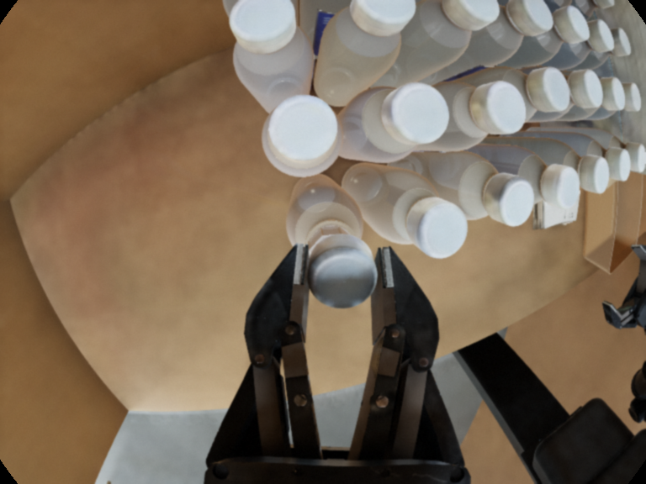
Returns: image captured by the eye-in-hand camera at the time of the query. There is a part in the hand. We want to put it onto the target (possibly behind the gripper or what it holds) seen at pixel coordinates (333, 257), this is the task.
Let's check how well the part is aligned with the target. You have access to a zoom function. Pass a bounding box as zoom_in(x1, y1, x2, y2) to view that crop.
zoom_in(290, 200, 420, 330)
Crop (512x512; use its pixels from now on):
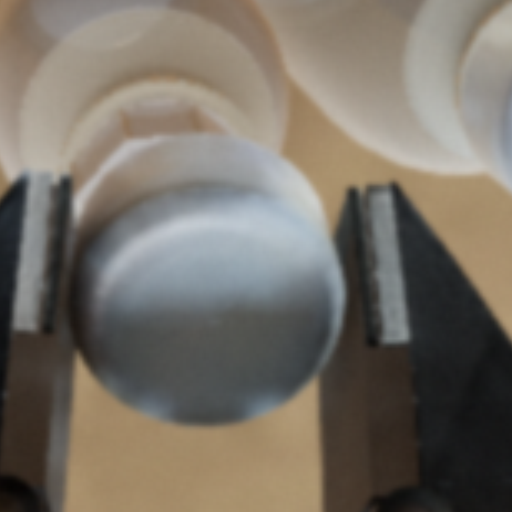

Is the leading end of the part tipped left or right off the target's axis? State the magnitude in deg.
Right, 6°

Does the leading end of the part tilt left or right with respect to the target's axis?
Right

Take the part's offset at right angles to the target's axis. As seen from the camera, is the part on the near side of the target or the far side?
far

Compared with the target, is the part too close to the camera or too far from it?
Too far

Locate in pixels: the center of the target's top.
(171, 227)

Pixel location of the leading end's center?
(201, 250)

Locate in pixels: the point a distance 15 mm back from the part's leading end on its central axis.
(206, 307)

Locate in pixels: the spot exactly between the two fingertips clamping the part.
(204, 254)

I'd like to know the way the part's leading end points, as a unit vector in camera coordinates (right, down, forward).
[0.02, -0.37, 0.93]

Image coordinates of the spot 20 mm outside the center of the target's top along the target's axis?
(191, 293)

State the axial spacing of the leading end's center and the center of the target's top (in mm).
4.5 mm

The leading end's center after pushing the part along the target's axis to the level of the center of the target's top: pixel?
(197, 236)

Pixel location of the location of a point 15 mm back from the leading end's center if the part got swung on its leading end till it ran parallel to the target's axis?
(219, 301)

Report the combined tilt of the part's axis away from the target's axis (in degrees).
6°
